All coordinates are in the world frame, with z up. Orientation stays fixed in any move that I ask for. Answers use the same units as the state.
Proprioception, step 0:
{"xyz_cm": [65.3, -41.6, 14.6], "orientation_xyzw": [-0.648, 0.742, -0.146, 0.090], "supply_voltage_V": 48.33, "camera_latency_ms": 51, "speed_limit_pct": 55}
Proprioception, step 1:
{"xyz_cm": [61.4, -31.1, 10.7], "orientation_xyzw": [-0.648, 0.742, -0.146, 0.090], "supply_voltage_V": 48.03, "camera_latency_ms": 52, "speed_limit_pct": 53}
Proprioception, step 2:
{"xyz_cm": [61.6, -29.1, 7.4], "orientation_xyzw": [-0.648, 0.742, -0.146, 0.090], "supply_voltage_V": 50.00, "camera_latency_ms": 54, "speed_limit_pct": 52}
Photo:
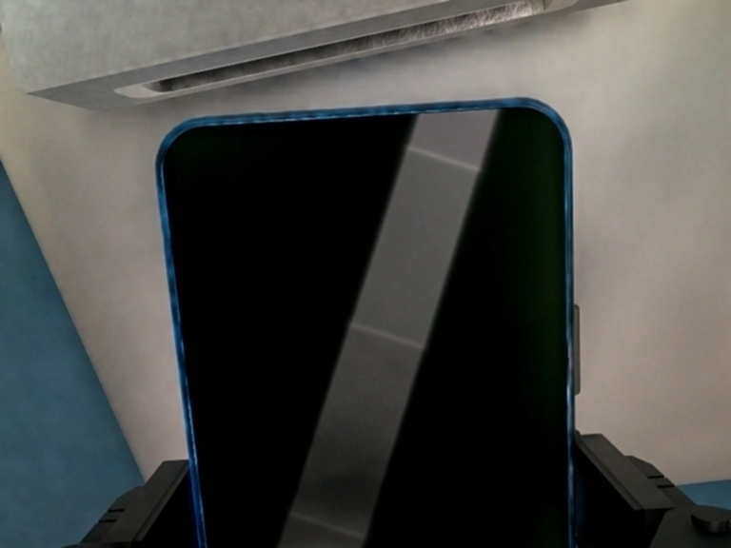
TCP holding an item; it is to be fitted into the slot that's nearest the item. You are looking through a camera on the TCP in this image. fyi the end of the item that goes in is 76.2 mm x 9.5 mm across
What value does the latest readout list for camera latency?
54 ms
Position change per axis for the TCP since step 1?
[0.2, 2.0, -3.3]
